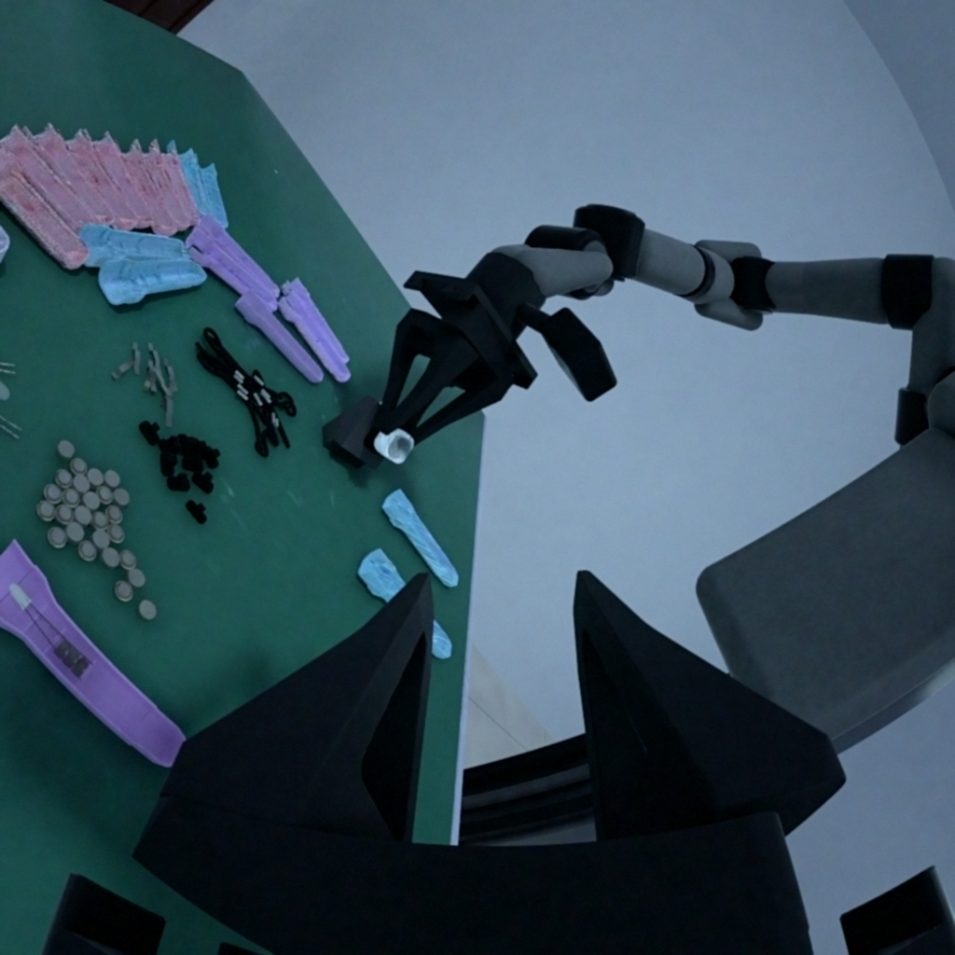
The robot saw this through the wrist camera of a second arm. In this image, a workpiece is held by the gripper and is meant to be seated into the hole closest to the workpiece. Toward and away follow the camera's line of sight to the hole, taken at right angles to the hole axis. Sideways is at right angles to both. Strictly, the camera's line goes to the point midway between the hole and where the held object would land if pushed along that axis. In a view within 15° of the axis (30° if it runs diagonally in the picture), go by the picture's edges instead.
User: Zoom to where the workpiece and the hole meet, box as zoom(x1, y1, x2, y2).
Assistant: zoom(320, 390, 420, 490)
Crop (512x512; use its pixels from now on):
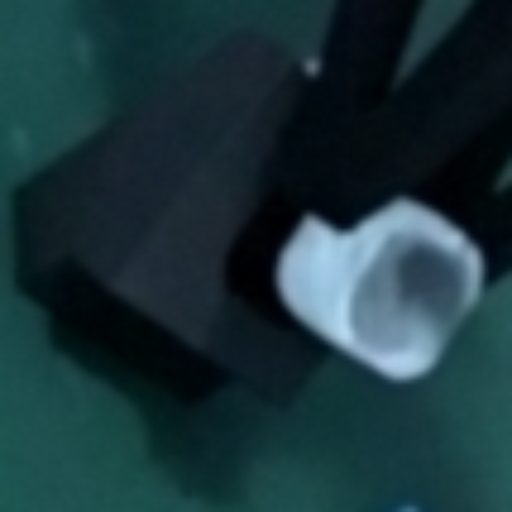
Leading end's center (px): (336, 256)
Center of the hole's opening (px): (299, 252)
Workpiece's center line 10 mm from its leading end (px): (381, 278)
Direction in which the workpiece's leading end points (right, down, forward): [-0.71, -0.34, 0.62]
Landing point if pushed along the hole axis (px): (296, 224)

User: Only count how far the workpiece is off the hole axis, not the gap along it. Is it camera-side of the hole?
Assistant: Yes.

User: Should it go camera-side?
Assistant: No.
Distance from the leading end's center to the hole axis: 4.4 mm
